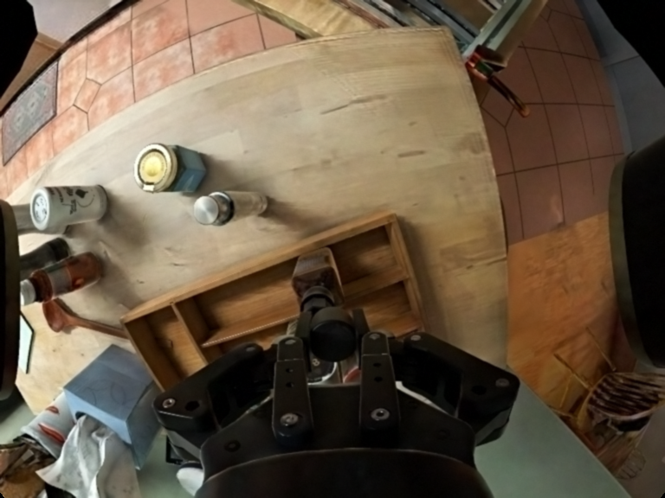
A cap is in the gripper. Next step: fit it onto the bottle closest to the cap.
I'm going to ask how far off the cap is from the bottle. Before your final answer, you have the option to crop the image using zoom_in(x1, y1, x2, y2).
zoom_in(280, 260, 390, 370)
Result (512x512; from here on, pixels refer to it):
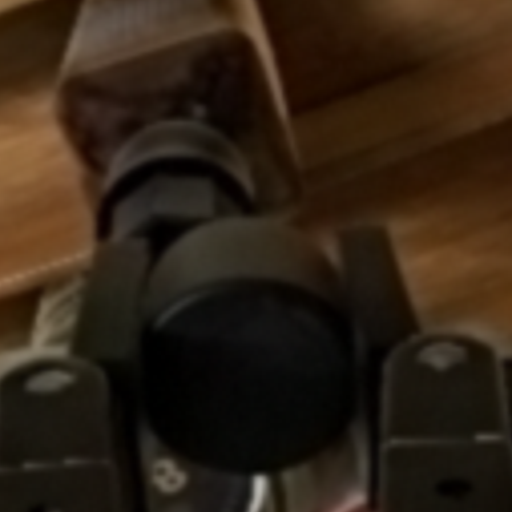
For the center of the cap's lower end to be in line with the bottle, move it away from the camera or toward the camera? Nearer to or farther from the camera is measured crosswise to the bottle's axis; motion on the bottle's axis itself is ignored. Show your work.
Leading end at [244, 307], bottle at [178, 280]
Gap along the axis ≈ 17.2 mm
Pushed straight on, it lands at [239, 254]
Its miss has a component of 24.1 px toward the camera
Scale that way ≈ 6.32 px/mm
Offset = 24.1 / 6.32 = 3.8 mm
Answer: away
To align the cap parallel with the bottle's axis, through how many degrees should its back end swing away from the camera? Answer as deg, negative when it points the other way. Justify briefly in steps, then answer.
If it were straight, the cap would be seen about 26° from end-on
It's seen about 26° from end-on
Its back end leans 26 - 26 = 0°
Answer: 0
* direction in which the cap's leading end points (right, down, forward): [-0.03, -0.18, 0.98]
